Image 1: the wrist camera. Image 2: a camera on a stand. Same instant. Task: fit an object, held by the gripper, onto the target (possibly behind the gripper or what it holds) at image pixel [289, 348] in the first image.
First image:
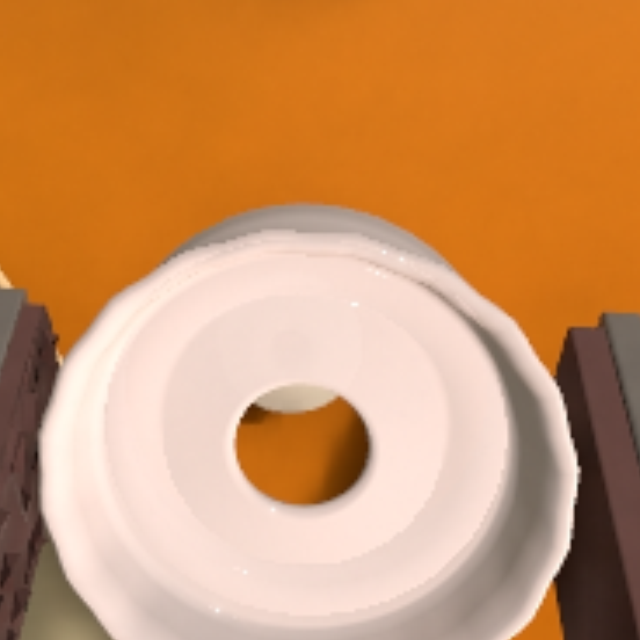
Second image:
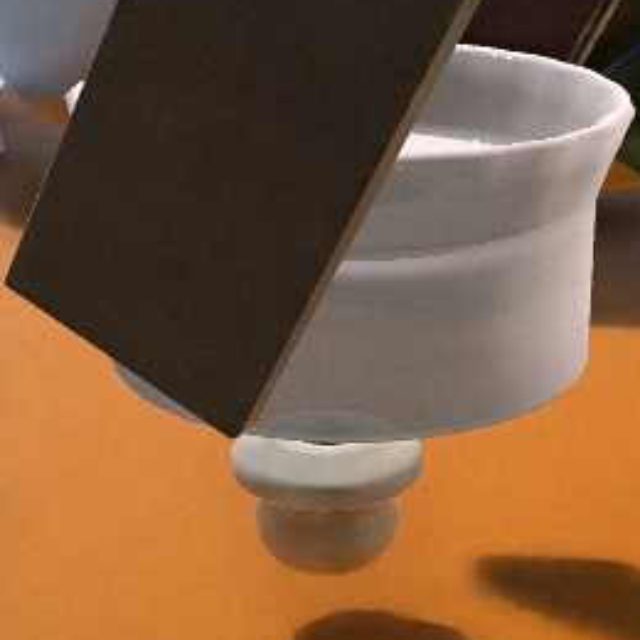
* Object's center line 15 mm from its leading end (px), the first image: (300, 451)
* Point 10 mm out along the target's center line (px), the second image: (324, 325)
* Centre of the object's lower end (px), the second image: (351, 345)
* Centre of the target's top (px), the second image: (325, 431)
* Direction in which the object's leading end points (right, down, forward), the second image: [-0.02, 0.95, 0.30]
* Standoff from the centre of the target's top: 8 mm
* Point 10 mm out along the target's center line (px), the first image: (288, 380)
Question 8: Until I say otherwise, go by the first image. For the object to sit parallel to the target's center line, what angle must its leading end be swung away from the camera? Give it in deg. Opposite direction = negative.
1
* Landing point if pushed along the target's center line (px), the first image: (303, 364)
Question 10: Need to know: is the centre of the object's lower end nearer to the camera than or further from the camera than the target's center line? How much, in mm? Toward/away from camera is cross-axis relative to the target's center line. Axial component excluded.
2 mm further
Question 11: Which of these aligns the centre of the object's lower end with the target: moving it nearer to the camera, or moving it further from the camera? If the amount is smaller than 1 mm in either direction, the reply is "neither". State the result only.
Nearer
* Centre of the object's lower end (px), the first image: (303, 390)
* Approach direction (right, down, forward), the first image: [0.10, -0.25, 0.96]
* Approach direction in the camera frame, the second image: [-0.02, 0.96, 0.28]
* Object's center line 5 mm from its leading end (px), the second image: (351, 292)
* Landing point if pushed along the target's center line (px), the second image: (351, 427)
